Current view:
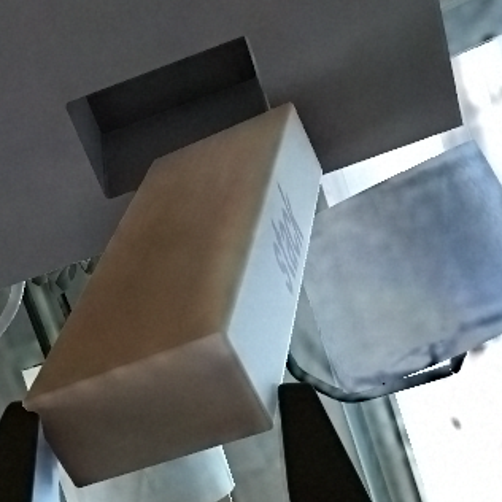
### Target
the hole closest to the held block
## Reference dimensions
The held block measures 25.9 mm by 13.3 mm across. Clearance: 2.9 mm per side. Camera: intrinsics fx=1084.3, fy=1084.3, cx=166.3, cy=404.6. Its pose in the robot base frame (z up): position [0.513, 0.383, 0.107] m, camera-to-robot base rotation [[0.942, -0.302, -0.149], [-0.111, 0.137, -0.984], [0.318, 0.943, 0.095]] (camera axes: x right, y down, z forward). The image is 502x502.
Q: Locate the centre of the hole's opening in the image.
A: [173, 121]
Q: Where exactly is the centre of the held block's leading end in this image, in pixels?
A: [237, 165]
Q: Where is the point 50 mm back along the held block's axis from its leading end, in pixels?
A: [185, 306]
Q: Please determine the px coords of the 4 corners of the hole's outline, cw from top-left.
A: [63, 103], [247, 34], [279, 137], [106, 200]
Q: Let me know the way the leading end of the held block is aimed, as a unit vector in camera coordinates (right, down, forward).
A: [0.19, -0.55, 0.82]
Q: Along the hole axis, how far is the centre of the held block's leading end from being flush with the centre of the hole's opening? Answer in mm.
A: 4 mm
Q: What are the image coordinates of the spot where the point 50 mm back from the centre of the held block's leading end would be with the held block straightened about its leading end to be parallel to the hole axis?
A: [285, 337]
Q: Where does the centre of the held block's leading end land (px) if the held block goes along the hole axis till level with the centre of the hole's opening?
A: [233, 154]
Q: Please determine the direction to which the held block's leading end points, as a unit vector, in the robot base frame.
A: [0.22, -0.90, -0.38]
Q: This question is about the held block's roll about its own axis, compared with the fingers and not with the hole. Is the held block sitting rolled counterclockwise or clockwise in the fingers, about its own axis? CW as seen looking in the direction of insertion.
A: Counterclockwise
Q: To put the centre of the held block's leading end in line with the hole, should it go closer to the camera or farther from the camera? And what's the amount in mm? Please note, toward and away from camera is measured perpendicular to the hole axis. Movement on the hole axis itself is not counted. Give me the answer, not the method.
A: Closer, 9 mm
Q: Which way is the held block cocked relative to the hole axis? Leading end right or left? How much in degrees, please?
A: Right, 14 degrees
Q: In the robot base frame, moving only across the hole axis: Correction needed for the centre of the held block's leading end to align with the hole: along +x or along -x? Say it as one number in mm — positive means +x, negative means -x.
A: -8
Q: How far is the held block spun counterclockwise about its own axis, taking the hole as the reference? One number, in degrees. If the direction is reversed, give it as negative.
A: 8
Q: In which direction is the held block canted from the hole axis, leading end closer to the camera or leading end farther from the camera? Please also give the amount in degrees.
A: Farther, 9 degrees
